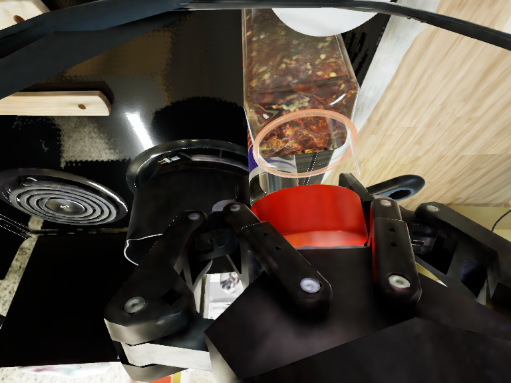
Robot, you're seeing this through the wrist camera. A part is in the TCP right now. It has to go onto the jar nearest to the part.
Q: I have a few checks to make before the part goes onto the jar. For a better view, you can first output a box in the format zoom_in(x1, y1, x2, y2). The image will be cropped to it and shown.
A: zoom_in(180, 80, 390, 290)
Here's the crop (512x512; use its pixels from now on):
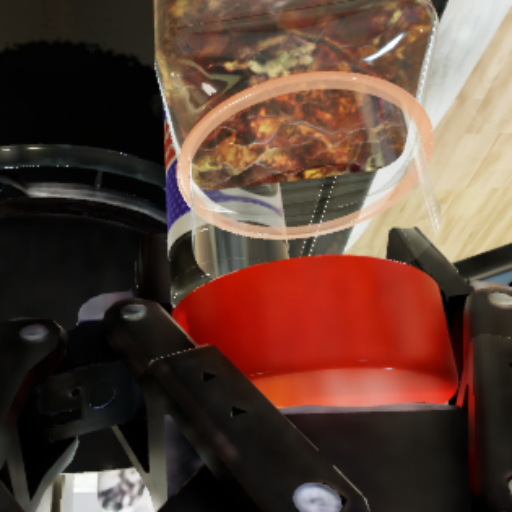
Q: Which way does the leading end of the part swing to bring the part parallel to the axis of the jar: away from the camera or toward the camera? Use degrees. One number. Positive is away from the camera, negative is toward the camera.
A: 3.5
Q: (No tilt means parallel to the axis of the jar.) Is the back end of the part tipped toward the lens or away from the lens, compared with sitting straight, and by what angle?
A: Away from the lens, 3.5°
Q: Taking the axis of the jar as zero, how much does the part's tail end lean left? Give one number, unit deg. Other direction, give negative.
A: 0.3
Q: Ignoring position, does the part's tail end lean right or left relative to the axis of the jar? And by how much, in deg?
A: Left, 0.3°
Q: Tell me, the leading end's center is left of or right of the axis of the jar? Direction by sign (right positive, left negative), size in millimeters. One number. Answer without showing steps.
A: -5
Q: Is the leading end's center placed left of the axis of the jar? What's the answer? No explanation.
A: Yes
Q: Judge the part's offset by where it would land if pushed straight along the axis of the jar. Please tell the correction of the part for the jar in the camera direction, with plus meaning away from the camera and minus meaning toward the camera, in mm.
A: -10 mm
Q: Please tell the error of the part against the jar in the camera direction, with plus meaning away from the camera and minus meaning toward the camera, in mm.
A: +10 mm
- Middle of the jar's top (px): (303, 173)
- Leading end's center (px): (301, 315)
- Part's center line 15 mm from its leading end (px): (310, 384)
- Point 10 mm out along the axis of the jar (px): (309, 210)
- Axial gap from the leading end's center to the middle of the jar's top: 30 mm
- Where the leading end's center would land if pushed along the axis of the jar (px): (285, 202)
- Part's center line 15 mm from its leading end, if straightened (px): (310, 382)
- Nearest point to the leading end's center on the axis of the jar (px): (322, 291)
